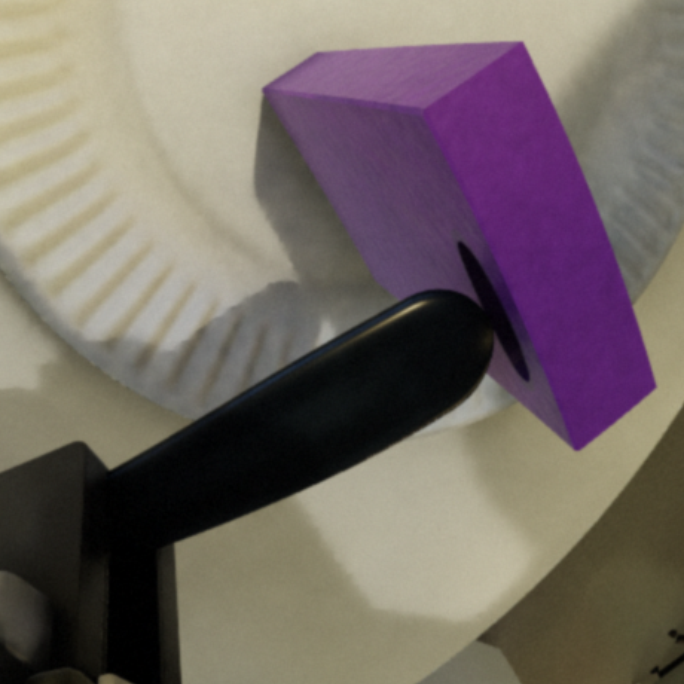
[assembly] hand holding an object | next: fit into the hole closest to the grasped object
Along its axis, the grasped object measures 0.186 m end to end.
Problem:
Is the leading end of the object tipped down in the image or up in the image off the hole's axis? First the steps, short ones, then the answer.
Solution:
Leading end at (488, 320)
50 mm back along its center line: (182, 490)
If it were straight, that would be at (192, 512)
The difference has a component of 23.7 px up in the image
At about 6.84 px/mm, that's 23.7 / 6.84 = 3.5 mm
Its back end leans asin(3.5 / 50) = 4° that way, so its leading end points down in the image
Answer: down
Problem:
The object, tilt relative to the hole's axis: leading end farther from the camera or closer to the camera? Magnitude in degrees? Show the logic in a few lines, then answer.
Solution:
Leading end at (488, 320)
50 mm back along its center line: (182, 490)
If it were straight, that would be at (192, 512)
The difference has a component of 1.3 px farther from the camera
At about 1.53 px/mm, that's 1.3 / 1.53 = 0.8 mm
Its back end leans asin(0.8 / 50) = 1° that way, so its leading end points closer to the camera
Answer: 1° closer
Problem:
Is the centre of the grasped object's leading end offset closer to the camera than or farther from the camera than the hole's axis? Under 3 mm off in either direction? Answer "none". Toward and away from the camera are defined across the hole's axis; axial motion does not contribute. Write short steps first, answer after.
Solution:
Leading end at (488, 320), hole at (496, 315)
Gap along the axis ≈ 0.9 mm
Pushed straight in, it lands at (493, 316)
Its miss has a component of 3.3 px farther from the camera
Scale that way ≈ 1.77 px/mm
Offset = 3.3 / 1.77 = 1.9 mm
Answer: none
